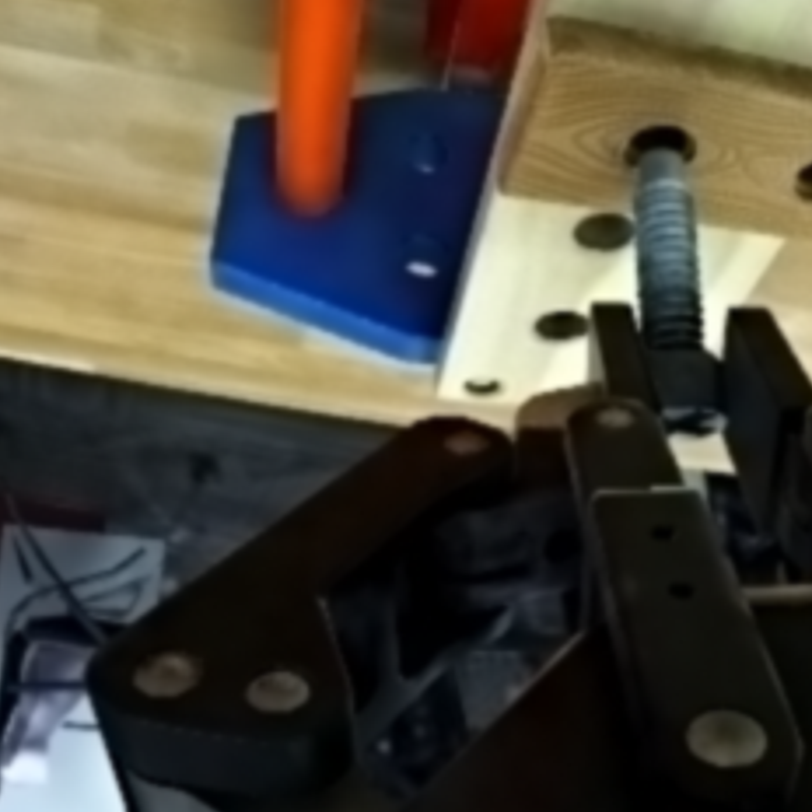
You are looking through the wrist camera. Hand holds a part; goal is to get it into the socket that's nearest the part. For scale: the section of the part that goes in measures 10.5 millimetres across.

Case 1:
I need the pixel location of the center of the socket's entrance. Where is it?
(659, 151)
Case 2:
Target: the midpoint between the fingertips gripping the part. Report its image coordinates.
(674, 360)
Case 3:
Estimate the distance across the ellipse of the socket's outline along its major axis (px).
70 px
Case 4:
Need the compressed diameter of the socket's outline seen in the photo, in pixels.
46 px
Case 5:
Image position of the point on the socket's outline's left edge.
(624, 156)
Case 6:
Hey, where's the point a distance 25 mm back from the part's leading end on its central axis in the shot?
(668, 278)
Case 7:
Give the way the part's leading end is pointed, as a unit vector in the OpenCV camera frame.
[0.01, -0.91, 0.42]
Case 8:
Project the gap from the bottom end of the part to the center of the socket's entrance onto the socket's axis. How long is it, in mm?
2.2 mm
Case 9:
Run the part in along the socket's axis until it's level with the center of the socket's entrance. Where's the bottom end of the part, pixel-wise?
(658, 150)
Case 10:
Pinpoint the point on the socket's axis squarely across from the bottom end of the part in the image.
(660, 159)
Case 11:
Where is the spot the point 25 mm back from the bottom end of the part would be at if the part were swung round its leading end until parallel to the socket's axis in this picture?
(676, 269)
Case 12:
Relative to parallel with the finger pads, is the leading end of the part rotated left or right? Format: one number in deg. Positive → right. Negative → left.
0.1
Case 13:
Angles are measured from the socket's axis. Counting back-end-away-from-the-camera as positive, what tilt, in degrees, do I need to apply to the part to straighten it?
-6.4 degrees
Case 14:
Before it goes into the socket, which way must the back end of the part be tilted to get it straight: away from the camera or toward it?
The back end must be tilted 6.4° toward the camera.
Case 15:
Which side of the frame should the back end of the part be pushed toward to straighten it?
Right
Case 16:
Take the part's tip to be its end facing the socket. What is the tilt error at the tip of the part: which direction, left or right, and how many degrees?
Right, 3.7°
